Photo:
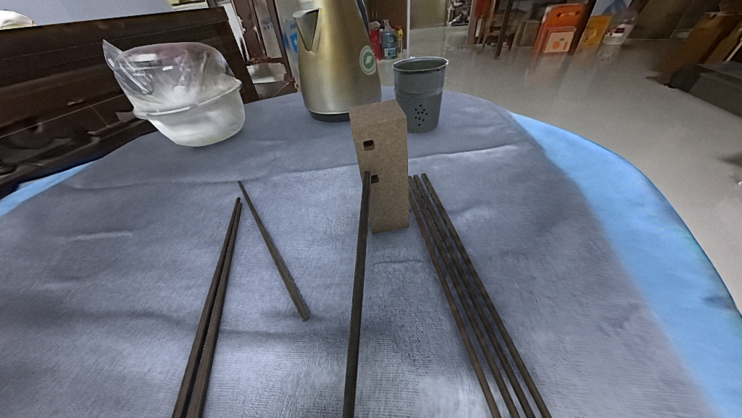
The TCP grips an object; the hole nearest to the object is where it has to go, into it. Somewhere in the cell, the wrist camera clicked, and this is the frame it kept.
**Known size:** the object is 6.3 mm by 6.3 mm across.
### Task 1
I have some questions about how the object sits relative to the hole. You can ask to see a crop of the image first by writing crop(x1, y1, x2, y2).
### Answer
crop(310, 130, 410, 230)
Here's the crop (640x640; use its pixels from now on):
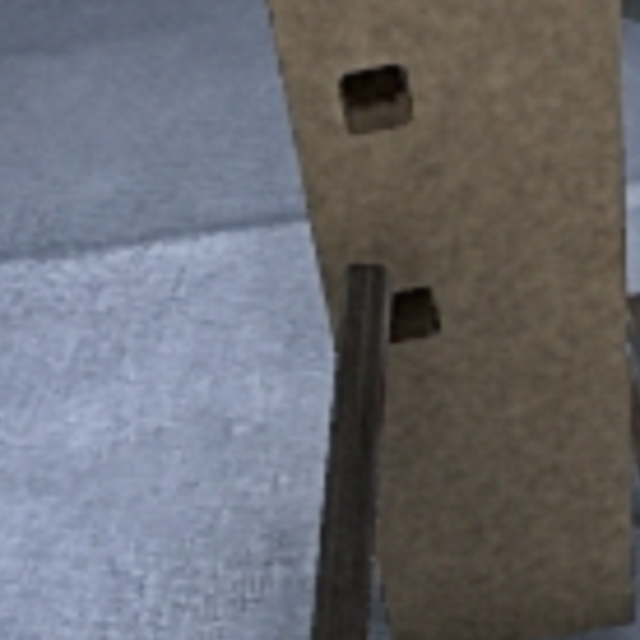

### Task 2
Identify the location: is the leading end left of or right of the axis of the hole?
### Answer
left

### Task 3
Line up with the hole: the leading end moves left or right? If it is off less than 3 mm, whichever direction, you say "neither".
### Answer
right
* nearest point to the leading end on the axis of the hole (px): [411, 329]

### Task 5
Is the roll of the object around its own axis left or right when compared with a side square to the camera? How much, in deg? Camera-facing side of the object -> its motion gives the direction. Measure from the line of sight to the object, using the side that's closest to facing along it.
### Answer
Unclear from this view: probably between 18° left and 10° right. A closer look or another angle would help.

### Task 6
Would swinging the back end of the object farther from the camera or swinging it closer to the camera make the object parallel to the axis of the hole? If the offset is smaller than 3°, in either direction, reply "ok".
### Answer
closer

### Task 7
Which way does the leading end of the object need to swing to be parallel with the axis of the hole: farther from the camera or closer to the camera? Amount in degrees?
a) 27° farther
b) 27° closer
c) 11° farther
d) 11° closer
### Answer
c

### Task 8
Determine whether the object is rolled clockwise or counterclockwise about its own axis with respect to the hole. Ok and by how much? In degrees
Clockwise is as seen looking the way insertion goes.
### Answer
Unclear from this view: somewhere between 31° clockwise and 3° clockwise. A closer look or another angle would help.
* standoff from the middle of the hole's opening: 3.1 mm
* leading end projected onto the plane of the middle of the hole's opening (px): [365, 261]
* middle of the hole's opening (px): [408, 315]
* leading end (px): [368, 274]

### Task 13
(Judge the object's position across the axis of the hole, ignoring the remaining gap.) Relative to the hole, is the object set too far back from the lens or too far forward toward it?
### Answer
Too far forward toward the lens, 10.0 mm.

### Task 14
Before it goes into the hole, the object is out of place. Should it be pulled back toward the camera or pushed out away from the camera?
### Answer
Pushed out

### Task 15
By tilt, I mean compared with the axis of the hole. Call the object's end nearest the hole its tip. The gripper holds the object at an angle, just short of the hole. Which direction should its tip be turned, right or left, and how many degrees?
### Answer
Left, 13 degrees
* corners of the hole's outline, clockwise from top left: [373, 295], [435, 284], [442, 334], [381, 345]
